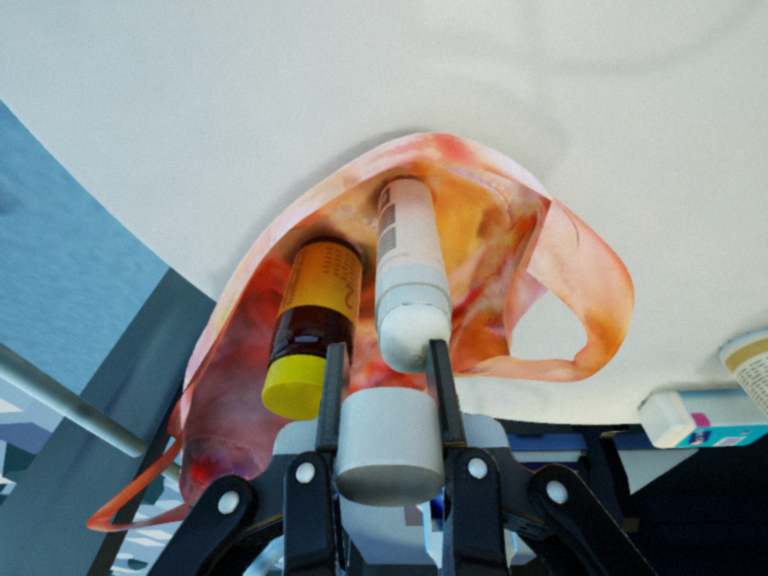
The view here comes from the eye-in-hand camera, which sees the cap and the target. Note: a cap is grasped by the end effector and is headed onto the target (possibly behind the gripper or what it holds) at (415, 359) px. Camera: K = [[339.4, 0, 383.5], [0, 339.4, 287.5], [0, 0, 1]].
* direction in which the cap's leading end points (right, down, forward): [0.00, -0.71, 0.70]
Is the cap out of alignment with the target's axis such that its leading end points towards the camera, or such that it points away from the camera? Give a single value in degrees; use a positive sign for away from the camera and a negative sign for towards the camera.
-1.4
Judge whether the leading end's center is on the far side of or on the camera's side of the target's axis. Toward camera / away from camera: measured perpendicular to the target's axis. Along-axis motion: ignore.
far side
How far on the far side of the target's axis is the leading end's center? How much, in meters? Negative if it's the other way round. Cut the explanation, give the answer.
0.0018
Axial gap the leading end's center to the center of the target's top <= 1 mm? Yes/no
no
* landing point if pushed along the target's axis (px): (389,362)
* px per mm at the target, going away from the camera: 1.5
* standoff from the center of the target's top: 0.0221 m
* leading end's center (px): (389,419)
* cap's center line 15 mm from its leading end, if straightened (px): (389,467)
